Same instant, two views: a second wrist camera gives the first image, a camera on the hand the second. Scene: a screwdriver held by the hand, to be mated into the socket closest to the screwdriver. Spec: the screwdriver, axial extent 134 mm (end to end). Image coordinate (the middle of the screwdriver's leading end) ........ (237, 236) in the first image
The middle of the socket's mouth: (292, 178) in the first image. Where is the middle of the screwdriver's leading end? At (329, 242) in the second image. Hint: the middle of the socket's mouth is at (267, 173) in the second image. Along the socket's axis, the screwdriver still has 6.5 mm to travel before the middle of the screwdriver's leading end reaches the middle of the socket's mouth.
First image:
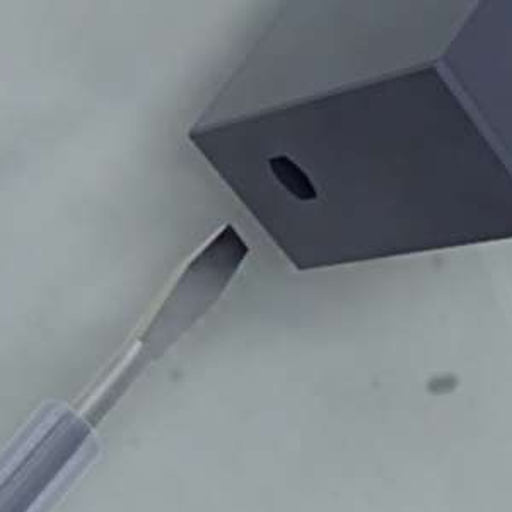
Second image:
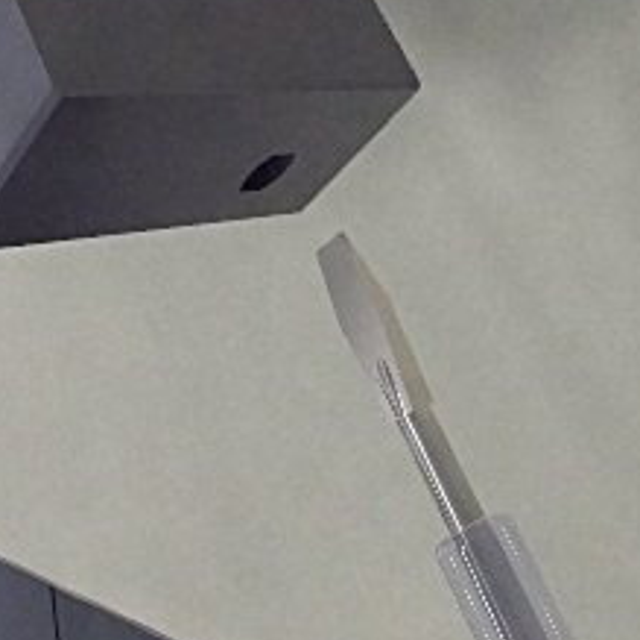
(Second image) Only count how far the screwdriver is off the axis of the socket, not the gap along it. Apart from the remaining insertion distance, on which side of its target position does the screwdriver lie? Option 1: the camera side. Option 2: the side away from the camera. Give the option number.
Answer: 2
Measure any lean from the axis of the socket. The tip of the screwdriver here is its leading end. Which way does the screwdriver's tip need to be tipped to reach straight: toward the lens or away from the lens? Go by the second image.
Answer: Away from the lens, by 5°.
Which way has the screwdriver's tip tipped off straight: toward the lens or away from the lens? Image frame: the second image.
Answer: Toward the lens, by 5°.
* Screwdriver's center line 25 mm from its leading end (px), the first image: (59, 443)
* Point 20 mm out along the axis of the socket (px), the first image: (172, 348)
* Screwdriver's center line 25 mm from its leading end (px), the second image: (484, 558)
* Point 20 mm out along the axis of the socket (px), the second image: (384, 412)
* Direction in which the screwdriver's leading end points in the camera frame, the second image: [-0.44, -0.86, 0.26]
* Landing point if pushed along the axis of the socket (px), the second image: (293, 169)
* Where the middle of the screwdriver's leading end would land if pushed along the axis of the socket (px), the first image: (274, 183)
